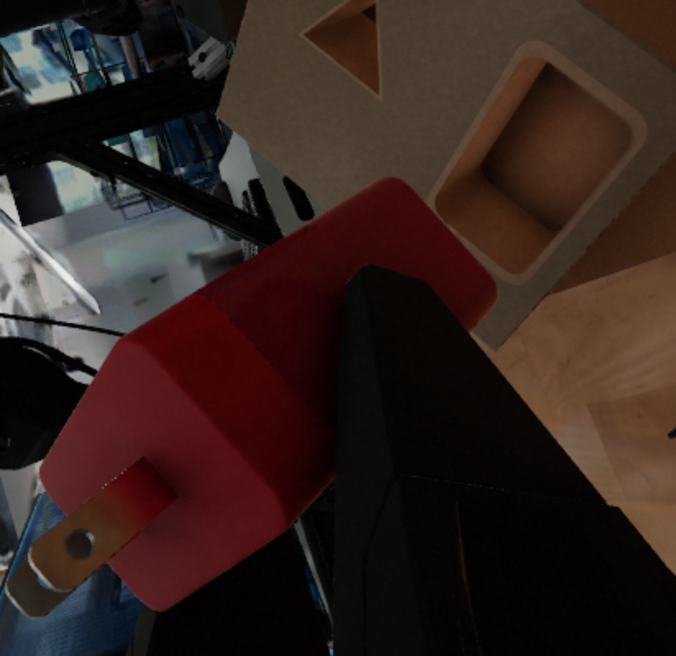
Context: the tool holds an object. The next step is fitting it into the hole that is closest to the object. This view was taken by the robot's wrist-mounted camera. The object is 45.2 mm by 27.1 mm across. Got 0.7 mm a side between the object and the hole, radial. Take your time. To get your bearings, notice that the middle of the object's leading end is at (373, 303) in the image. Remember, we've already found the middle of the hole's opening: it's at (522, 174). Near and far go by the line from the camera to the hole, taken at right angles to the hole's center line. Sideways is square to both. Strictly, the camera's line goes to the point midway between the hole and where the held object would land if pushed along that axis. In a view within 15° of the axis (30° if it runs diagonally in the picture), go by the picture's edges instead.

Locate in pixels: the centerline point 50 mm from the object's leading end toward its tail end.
(172, 471)
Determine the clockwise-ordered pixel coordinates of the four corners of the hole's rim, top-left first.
(528, 46), (642, 132), (518, 281), (428, 207)
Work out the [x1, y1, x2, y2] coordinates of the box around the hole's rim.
[428, 46, 642, 281]
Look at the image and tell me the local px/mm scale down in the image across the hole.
4.5
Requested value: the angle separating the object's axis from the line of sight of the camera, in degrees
42°
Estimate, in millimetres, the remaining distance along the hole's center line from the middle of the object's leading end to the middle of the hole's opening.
57.1 mm
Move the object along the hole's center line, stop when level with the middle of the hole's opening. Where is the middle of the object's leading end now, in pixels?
(512, 183)
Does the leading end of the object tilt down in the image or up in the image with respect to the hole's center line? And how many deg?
Down, 1°
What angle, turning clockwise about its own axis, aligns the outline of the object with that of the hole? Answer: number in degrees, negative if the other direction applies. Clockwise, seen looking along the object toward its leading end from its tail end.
-10
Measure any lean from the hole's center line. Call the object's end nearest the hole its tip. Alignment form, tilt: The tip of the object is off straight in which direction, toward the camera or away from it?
The tip is off straight by 4° away from the camera.
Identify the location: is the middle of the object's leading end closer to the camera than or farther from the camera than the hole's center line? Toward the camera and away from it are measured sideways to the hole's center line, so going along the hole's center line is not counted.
Farther
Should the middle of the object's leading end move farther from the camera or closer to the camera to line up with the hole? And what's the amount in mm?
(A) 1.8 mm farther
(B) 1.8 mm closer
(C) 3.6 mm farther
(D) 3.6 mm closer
D
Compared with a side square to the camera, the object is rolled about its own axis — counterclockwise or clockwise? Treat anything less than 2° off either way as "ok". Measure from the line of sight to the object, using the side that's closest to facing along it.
Counterclockwise
